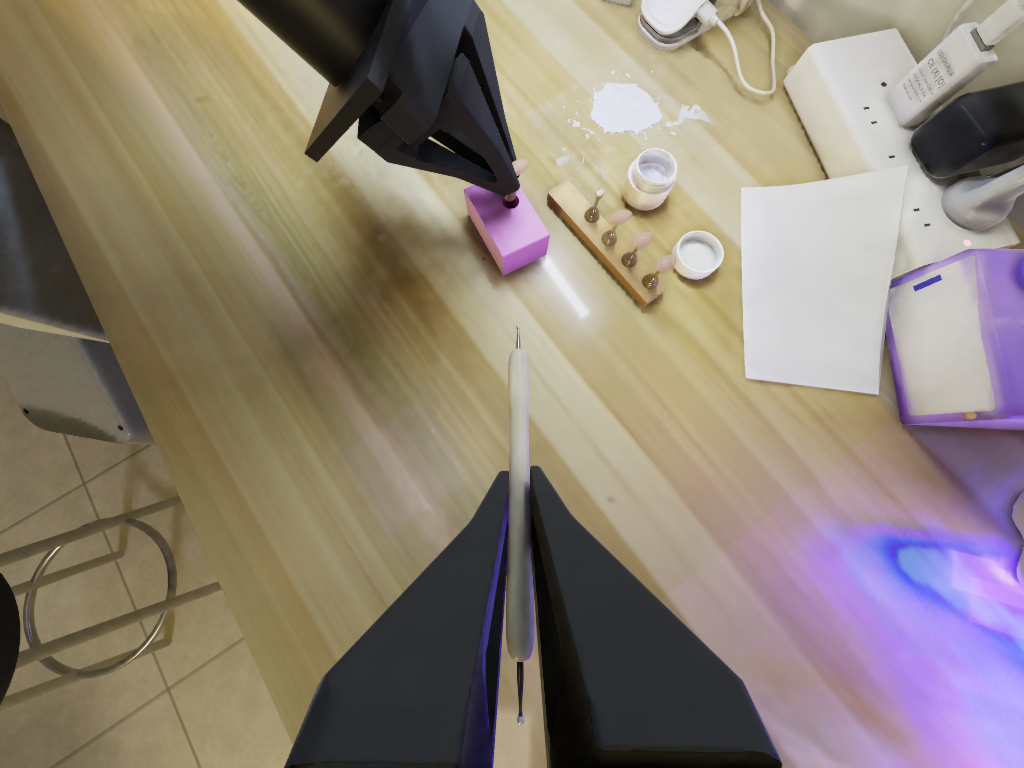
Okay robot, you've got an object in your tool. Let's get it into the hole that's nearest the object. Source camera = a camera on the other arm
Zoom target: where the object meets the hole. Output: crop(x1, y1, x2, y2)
crop(450, 140, 550, 240)
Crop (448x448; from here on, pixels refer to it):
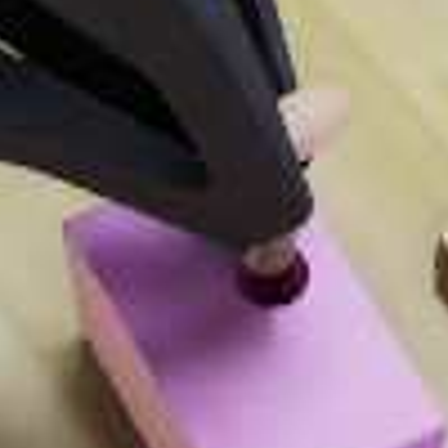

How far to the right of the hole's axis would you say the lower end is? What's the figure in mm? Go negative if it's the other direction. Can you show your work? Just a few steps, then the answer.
Lower end at x=259, y=242, hole at x=271, y=274
Gap along the axis ≈ 2.8 mm
Pushed straight in, it lands at x=259, y=256
Its miss has a component of 12.4 px to the left
Scale that way ≈ 6.48 px/mm
Offset = 12.4 / 6.48 = 1.9 mm
Answer: -1.9

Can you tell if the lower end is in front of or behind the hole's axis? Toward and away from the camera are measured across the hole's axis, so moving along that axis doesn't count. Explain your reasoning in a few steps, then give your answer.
Lower end at x=259, y=242, hole at x=271, y=274
Gap along the axis ≈ 2.8 mm
Pushed straight in, it lands at x=259, y=256
Its miss has a component of 18.2 px away from the viewer
Scale that way ≈ 5.7 px/mm
Offset = 18.2 / 5.7 = 3.2 mm
Answer: behind

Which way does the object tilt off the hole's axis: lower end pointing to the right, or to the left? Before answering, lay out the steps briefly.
Lower end at x=259, y=242
20 mm back along its center line: x=291, y=146
If it were straight, that would be at x=257, y=134
The difference has a component of 33.3 px to the right
At about 7.17 px/mm, that's 33.3 / 7.17 = 4.6 mm
Its tail end leans asin(4.6 / 20) = 13° that way, so its lower end points to the left
Answer: left
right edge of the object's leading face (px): x=294, y=248
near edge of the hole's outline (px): x=272, y=308
